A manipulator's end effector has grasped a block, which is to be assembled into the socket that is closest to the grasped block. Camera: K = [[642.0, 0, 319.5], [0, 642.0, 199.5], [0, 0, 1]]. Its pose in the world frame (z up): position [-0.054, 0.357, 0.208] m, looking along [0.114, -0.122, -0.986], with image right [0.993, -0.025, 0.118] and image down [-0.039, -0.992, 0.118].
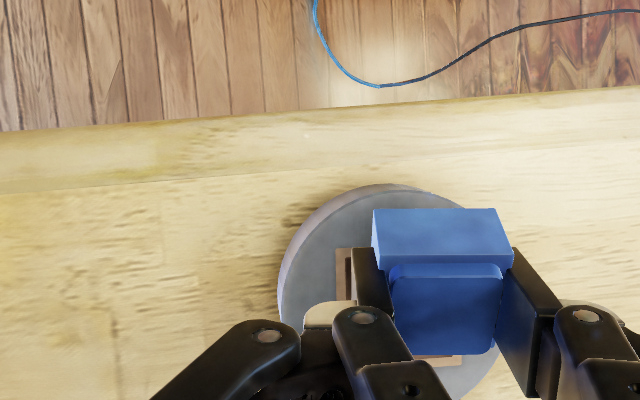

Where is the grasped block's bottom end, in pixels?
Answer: (428, 255)

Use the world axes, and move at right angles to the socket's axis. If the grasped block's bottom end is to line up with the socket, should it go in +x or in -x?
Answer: -x

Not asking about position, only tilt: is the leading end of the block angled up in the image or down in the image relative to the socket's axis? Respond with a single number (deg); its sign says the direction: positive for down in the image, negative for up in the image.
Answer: -27

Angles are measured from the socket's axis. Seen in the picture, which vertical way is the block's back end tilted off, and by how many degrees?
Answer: Down, 27°

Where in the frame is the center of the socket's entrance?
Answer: (399, 308)

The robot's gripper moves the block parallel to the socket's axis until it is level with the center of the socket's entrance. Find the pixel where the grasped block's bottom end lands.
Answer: (410, 242)

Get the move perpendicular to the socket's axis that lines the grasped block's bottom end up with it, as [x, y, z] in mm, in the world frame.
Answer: [-3.5, -20.1, 0.0]

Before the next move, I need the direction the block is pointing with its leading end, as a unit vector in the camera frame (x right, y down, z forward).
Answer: [-0.01, -0.56, 0.83]

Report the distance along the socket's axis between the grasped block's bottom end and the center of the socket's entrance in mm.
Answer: 19.3 mm

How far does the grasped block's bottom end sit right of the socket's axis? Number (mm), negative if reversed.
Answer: 3.0

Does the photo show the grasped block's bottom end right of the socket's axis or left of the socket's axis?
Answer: right

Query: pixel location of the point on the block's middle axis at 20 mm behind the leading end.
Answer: (441, 307)

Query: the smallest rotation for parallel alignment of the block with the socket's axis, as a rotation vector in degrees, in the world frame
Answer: [-27, 6, 0]

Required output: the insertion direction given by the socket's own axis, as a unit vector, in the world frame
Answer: [0.00, 0.00, -1.00]

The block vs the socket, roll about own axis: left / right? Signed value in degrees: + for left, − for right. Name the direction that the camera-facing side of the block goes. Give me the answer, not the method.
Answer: 0

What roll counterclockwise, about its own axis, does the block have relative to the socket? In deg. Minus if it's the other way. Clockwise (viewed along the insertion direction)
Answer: 0

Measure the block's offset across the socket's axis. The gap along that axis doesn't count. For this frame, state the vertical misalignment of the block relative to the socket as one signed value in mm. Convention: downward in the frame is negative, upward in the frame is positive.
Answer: +20.2 mm

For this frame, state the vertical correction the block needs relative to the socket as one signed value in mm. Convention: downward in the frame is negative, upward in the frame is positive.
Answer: -20.2 mm

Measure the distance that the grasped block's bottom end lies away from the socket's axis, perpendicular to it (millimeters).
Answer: 20.4 mm

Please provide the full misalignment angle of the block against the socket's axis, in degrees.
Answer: 28 deg
